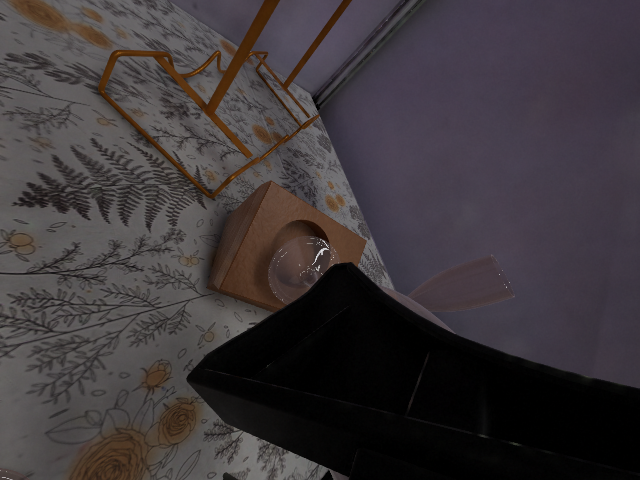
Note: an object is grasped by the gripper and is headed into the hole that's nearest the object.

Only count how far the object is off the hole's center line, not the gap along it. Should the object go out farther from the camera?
Yes
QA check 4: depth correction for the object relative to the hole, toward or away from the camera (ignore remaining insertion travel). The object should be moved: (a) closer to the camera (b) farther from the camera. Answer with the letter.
b
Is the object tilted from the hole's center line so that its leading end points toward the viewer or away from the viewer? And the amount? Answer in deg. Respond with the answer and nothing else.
Away, 12°
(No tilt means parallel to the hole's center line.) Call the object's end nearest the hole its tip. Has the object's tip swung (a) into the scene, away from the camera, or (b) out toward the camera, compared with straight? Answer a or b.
a
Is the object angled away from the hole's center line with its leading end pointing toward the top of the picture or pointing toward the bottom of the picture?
Up
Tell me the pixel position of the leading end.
[305, 272]
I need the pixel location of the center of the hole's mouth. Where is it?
[302, 254]
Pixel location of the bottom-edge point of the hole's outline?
[294, 288]
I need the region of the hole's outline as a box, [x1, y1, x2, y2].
[269, 219, 330, 288]
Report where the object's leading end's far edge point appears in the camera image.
[337, 280]
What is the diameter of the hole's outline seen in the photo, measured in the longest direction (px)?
69 px
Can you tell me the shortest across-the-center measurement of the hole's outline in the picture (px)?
60 px
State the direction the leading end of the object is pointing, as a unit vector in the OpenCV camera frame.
[-0.29, -0.21, 0.93]
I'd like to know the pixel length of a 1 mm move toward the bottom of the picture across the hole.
1.0
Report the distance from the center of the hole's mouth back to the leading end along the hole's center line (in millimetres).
26 mm
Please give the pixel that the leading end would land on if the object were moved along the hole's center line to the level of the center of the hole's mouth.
[293, 268]
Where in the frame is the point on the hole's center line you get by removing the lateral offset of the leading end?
[315, 256]
